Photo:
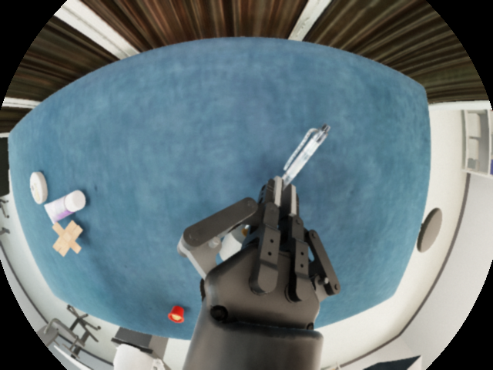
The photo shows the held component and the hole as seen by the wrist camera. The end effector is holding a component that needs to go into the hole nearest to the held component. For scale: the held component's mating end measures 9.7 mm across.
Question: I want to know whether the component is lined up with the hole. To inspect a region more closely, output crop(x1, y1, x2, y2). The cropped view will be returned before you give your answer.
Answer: crop(190, 190, 290, 290)
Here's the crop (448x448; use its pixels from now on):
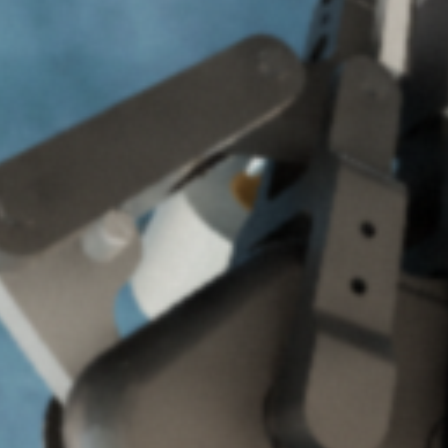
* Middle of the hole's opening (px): (259, 193)
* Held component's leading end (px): (252, 172)
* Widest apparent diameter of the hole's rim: 52 px
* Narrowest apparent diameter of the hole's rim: 32 px
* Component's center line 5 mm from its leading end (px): (261, 161)
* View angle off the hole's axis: 50 degrees
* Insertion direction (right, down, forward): [-0.38, 0.81, 0.44]
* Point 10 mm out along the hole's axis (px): (274, 168)
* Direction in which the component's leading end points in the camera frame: [-0.49, 0.72, 0.49]
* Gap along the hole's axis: 7.5 mm
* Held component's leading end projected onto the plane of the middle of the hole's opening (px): (241, 191)
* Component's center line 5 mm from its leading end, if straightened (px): (259, 159)
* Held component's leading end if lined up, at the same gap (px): (270, 175)
